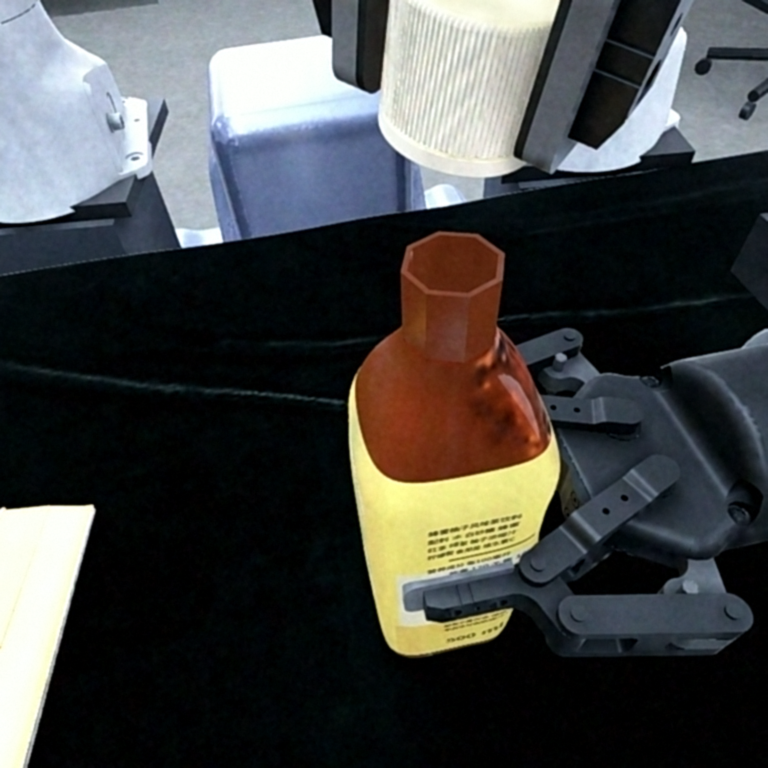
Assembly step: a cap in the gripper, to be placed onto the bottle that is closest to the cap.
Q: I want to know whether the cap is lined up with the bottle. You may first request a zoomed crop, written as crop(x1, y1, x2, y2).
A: crop(298, 0, 768, 470)
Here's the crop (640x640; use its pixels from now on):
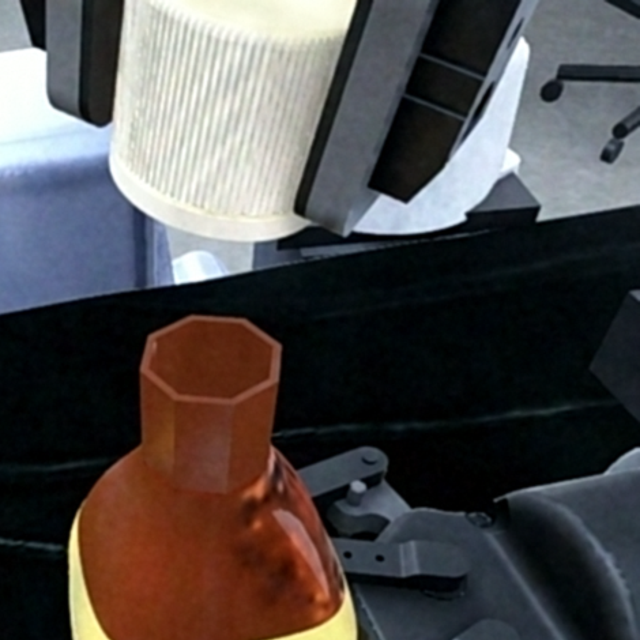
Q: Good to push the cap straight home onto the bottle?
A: No. Tilt the cap's top 8.9° left and 4.5° farther from the camera, pivoting on its leading end. Then push it straight on.
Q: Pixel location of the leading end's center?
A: (218, 177)
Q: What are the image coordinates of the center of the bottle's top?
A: (211, 356)
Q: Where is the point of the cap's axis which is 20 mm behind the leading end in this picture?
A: (251, 20)
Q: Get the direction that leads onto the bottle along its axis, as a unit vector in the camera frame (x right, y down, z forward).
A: [0.05, 0.64, 0.76]
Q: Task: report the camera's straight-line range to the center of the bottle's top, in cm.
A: 13.9 cm
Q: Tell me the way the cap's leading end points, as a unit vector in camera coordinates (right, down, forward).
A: [-0.09, 0.57, 0.82]
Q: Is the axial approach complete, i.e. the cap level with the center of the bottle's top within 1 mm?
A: no
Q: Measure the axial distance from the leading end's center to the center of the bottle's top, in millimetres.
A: 31.1 mm
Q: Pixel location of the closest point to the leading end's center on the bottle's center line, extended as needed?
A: (219, 176)
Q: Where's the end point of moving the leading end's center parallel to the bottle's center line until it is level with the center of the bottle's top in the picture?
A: (209, 357)
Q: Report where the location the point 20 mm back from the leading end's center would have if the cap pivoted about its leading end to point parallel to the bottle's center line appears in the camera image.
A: (225, 13)
